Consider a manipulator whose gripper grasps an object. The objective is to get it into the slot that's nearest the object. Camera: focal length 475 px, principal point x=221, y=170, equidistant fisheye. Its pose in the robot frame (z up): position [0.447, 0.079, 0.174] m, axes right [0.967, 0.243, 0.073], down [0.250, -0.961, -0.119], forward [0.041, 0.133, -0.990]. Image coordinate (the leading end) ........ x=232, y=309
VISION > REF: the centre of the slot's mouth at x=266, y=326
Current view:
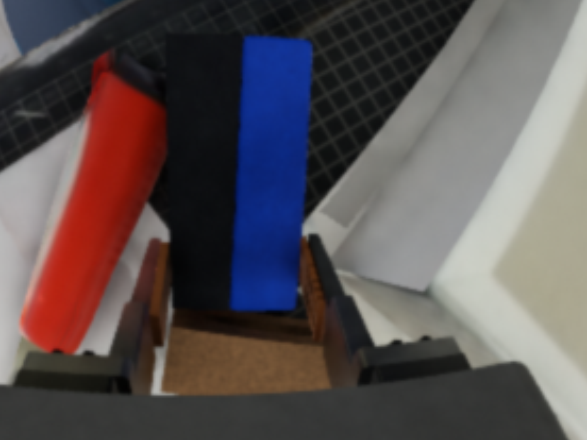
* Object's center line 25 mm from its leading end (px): x=235, y=248
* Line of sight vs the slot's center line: 58°
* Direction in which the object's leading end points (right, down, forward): [-0.03, 0.97, 0.23]
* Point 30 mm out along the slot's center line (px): x=284, y=256
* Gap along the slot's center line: 5 mm
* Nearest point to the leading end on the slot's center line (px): x=268, y=316
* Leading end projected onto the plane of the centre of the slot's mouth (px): x=230, y=320
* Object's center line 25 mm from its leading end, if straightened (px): x=245, y=250
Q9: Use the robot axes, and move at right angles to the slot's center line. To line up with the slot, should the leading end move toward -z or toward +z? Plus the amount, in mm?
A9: 1 mm +z
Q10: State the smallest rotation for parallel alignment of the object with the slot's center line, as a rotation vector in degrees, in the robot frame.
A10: [1, 3, -8]
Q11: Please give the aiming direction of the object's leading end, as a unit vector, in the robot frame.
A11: [0.22, -0.91, -0.35]
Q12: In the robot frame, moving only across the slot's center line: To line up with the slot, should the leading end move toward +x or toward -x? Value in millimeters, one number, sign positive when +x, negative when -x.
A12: +14
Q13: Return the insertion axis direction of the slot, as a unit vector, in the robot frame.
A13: [0.08, -0.93, -0.37]
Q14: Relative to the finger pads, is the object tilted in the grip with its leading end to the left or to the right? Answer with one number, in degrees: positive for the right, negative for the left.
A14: -3
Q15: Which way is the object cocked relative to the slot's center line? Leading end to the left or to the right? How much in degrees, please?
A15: 9° right
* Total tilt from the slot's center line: 9°
